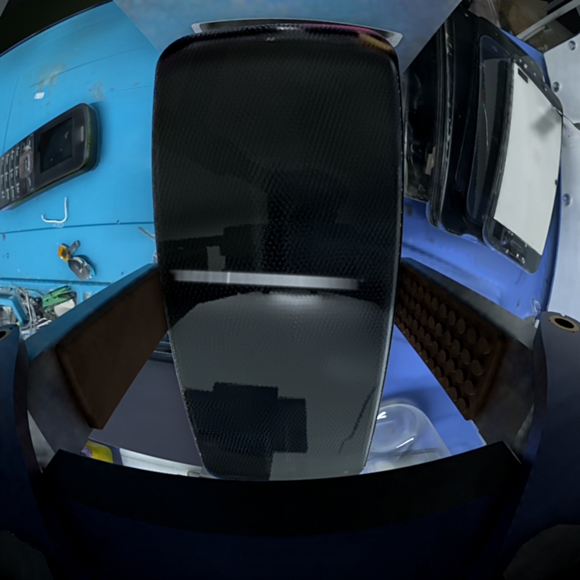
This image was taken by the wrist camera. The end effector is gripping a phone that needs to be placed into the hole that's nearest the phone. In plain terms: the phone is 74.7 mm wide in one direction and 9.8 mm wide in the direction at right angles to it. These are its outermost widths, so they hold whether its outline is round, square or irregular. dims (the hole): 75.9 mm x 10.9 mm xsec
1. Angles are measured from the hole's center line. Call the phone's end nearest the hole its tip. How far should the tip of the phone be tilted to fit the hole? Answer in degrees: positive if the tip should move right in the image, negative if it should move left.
+4.3°

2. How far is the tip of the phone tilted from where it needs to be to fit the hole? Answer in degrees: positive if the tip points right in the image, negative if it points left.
-4.3°

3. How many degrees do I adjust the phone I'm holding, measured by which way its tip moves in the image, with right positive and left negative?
4.3°

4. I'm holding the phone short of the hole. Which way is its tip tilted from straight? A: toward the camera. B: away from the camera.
A

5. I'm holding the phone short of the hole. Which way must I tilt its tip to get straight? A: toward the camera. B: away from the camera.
B

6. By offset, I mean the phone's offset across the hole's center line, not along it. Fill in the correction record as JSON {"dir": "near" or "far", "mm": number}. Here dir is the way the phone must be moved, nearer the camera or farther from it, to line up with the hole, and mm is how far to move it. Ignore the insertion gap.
{"dir": "far", "mm": 18.4}

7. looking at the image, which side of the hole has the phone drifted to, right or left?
left
